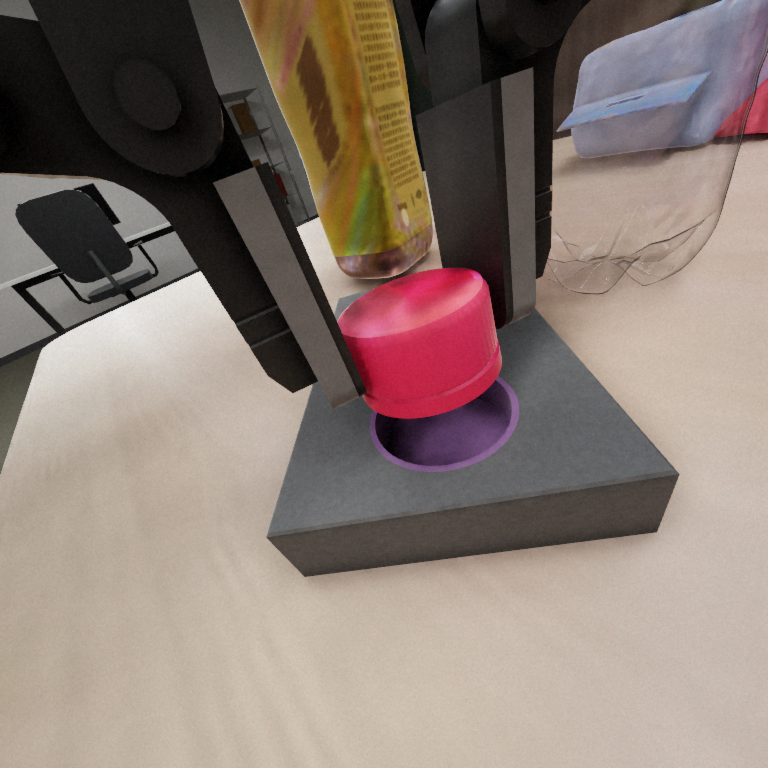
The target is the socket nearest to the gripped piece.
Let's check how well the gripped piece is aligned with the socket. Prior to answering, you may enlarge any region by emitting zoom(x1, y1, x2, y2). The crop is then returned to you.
zoom(320, 220, 610, 510)
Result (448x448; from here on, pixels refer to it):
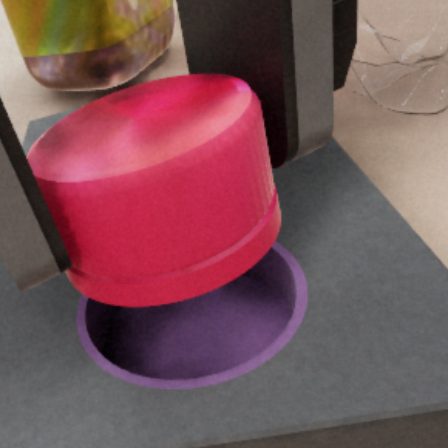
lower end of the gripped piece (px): (167, 232)
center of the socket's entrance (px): (184, 293)
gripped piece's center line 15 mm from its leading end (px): (137, 132)
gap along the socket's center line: 14 mm
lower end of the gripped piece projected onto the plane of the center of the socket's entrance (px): (185, 302)

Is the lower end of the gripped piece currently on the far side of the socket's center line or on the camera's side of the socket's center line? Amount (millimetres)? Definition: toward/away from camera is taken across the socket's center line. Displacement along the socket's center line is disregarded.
camera's side, 2 mm

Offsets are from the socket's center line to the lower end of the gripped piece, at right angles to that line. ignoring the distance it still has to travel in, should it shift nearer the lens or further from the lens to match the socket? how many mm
further from the lens, 2 mm

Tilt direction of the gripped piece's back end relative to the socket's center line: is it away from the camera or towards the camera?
away

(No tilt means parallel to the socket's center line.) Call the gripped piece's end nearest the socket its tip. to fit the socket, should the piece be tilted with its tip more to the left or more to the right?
left
